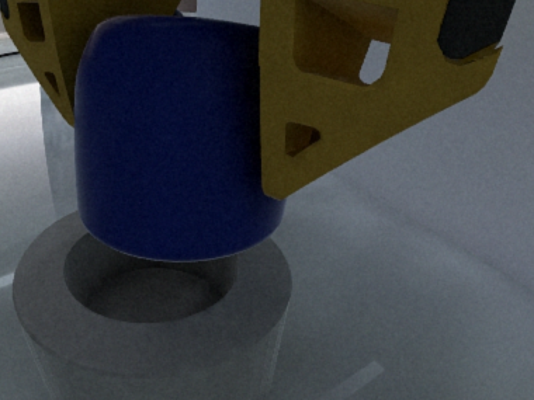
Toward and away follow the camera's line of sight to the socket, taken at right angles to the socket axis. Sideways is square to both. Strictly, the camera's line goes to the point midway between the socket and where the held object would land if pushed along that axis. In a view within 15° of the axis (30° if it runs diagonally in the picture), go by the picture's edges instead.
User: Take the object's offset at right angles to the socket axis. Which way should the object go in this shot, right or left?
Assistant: It should go left.

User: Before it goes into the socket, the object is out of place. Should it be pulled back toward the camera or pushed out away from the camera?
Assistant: Pushed out

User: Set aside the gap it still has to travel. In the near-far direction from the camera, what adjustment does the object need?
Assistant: Move it farther from the camera.
